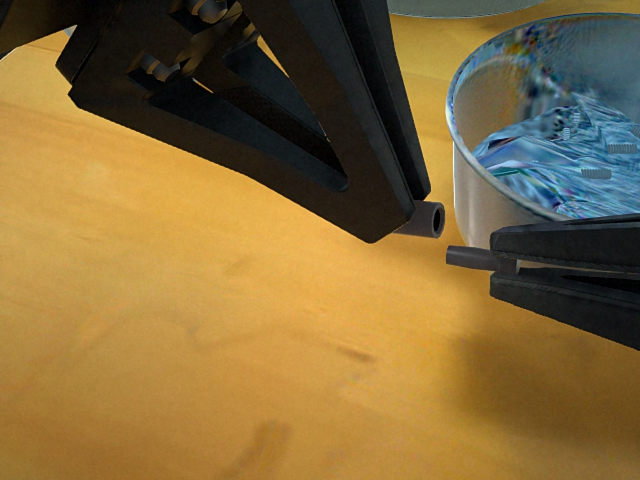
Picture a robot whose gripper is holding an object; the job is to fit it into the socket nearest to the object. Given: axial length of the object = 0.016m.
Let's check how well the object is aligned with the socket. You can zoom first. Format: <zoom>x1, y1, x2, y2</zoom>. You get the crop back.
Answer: <zoom>370, 170, 520, 320</zoom>
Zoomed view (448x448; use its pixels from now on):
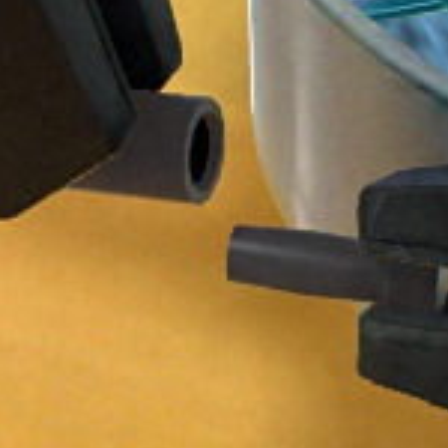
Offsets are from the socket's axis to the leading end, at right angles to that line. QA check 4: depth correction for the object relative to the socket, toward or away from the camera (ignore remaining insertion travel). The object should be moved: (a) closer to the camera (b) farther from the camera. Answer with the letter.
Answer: a
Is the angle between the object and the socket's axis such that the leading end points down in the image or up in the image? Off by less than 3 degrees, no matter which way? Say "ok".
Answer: ok
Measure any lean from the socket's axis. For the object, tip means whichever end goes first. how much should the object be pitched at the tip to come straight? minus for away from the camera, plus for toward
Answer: -9°
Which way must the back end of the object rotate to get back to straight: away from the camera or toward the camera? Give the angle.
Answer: Toward the camera, 9°
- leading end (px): (233, 253)
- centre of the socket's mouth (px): (204, 151)
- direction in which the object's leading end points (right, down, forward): [-0.92, -0.12, 0.38]
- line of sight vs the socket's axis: 68 degrees
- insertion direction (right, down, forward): [-0.85, -0.13, 0.52]
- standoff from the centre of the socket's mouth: 3.2 mm
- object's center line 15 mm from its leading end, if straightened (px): (422, 282)
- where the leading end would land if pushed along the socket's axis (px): (195, 247)
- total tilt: 9 degrees
